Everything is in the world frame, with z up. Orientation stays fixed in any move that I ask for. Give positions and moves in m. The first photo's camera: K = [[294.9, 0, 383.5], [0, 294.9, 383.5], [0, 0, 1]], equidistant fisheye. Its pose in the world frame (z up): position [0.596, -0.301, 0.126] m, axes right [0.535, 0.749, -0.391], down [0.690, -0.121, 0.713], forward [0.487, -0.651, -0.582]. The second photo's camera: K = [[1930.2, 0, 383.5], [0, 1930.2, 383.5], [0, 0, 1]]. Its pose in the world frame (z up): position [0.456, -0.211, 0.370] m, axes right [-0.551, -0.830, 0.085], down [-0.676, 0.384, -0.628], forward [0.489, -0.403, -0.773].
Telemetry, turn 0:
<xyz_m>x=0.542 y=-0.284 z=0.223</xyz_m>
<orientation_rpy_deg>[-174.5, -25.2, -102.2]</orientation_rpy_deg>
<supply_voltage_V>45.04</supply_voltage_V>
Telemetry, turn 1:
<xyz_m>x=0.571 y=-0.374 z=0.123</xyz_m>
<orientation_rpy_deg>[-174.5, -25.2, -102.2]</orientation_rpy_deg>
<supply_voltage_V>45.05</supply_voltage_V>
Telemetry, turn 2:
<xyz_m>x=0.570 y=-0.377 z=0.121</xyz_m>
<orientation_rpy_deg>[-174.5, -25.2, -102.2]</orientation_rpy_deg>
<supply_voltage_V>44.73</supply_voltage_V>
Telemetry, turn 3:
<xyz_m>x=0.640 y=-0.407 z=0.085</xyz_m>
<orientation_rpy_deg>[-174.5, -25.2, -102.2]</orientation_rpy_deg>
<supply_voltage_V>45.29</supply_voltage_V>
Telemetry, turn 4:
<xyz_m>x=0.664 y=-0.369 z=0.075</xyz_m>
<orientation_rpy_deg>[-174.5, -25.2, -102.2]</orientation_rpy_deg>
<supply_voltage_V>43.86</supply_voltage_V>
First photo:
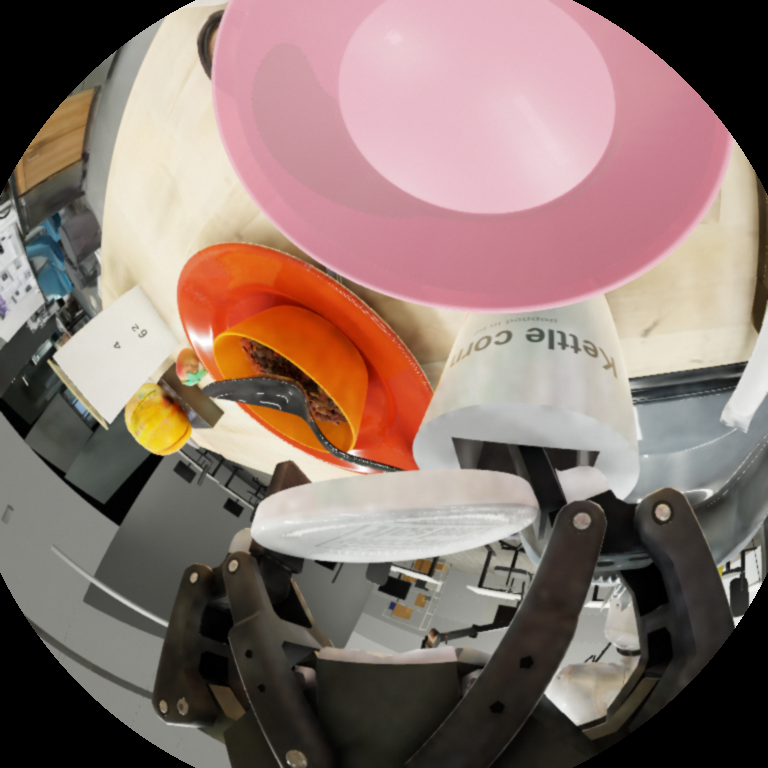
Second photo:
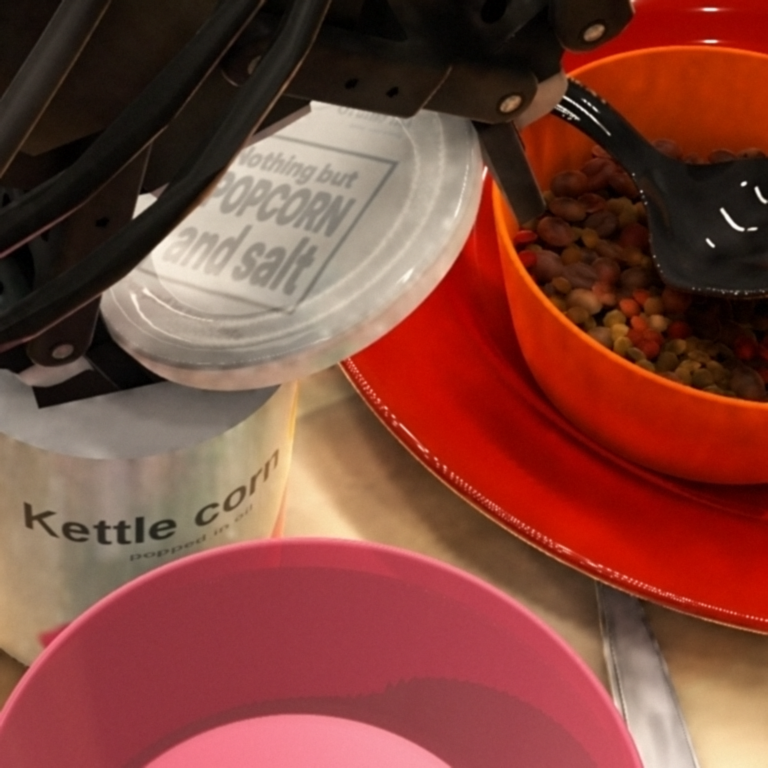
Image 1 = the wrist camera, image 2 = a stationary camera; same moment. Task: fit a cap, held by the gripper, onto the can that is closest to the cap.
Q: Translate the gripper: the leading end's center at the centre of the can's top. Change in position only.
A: x=0.017 y=0.028 z=-0.024
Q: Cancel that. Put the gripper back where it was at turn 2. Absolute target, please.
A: x=0.570 y=-0.377 z=0.121
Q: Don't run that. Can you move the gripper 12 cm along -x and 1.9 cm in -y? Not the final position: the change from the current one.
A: x=-0.120 y=-0.019 z=0.000
